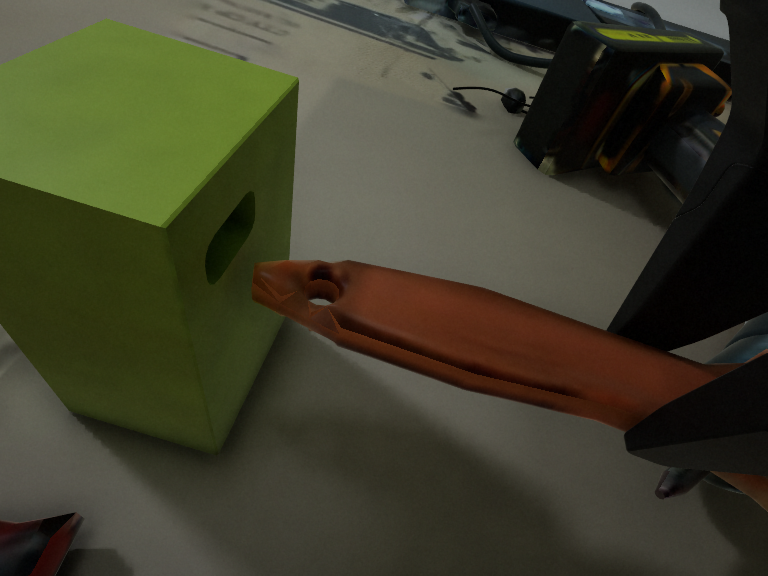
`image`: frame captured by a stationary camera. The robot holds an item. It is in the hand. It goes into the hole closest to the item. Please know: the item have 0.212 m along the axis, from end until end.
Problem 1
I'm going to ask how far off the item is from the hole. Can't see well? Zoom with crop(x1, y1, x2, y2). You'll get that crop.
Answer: crop(140, 100, 560, 520)
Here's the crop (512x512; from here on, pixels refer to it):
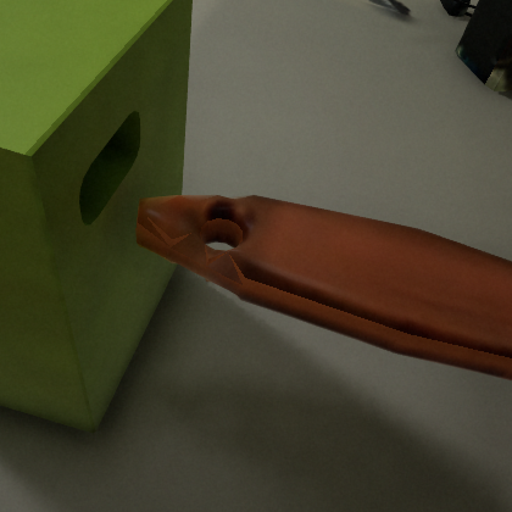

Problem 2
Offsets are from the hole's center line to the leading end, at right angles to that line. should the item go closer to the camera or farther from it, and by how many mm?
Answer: closer to the camera, 9.0 mm

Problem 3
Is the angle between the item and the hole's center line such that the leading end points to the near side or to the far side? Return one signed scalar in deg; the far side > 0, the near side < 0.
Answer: 0

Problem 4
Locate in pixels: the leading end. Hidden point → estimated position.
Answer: (135,211)

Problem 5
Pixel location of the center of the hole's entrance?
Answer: (113,166)

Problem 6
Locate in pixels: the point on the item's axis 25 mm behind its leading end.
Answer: (260,248)

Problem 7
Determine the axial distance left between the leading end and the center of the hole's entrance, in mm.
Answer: 3.4 mm

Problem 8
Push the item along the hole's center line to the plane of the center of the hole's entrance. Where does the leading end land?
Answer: (118,206)

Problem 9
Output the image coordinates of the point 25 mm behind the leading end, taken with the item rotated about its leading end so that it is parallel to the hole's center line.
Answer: (260,249)

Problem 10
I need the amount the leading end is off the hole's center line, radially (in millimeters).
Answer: 11.2 mm
